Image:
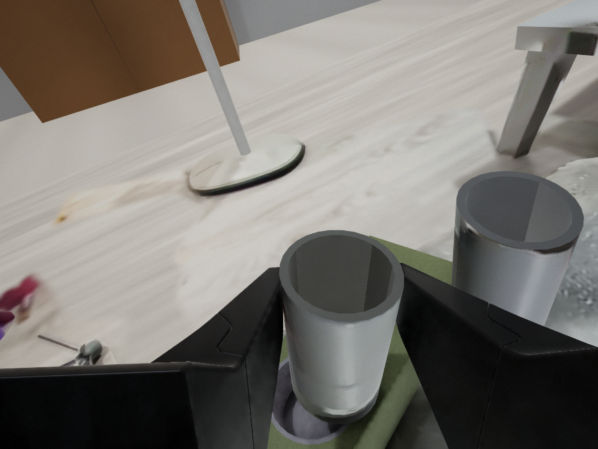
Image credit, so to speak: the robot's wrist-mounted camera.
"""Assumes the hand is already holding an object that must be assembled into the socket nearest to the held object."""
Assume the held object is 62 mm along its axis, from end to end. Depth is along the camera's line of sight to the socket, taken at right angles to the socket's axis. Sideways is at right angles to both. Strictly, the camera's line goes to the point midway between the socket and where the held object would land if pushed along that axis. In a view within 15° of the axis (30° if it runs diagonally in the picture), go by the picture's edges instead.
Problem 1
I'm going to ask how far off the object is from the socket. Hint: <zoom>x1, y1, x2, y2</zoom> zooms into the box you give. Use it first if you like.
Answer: <zoom>170, 159, 460, 449</zoom>
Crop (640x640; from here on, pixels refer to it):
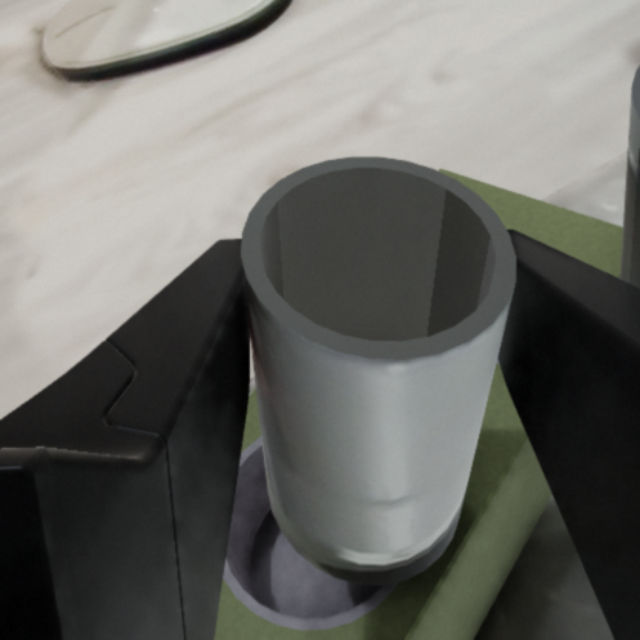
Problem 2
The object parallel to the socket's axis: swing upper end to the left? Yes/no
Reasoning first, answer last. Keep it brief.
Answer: Leading end at [362, 483]
50 mm back along its center line: [372, 307]
If it were straight, that would be at [295, 308]
The difference has a component of 68.6 px to the right
At about 7.3 px/mm, that's 68.6 / 7.3 = 9.4 mm
Its upper end leans asin(9.4 / 50) = 11° that way, so its leading end points to the left
Answer: Yes
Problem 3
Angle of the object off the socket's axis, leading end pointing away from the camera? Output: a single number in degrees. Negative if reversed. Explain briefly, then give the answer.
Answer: Leading end at [362, 483]
50 mm back along its center line: [372, 307]
If it were straight, that would be at [295, 308]
The difference has a component of 26.2 px nearer to the camera
At about 5.81 px/mm, that's 26.2 / 5.81 = 4.5 mm
Its upper end leans asin(4.5 / 50) = 5° that way, so its leading end points further from the camera
Answer: 5
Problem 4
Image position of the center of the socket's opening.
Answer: [311, 513]
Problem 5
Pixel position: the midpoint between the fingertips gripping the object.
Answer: [349, 270]
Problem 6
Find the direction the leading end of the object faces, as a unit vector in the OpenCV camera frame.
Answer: [0.04, 0.76, 0.65]
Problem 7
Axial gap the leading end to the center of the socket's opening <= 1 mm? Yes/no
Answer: No
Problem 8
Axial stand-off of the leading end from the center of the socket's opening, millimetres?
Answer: 8.1 mm
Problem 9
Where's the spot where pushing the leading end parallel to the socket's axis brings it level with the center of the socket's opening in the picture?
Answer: [370, 505]
